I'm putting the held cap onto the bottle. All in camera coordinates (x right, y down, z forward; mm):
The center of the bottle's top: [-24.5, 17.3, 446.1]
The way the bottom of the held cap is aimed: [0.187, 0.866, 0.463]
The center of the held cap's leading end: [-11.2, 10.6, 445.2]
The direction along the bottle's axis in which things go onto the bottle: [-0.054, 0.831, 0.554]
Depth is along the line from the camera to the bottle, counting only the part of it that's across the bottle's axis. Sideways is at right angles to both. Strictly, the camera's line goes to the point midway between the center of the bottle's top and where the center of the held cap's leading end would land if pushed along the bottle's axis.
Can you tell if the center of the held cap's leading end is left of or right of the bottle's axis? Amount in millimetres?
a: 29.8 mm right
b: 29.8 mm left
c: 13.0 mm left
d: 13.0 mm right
d

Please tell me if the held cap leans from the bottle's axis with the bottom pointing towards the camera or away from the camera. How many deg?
Towards, 6 degrees

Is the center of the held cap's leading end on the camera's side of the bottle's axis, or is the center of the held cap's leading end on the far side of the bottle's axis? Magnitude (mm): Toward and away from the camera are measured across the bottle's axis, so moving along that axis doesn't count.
Far side, 2.8 mm

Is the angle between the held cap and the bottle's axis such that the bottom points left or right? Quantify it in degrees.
Right, 14 degrees
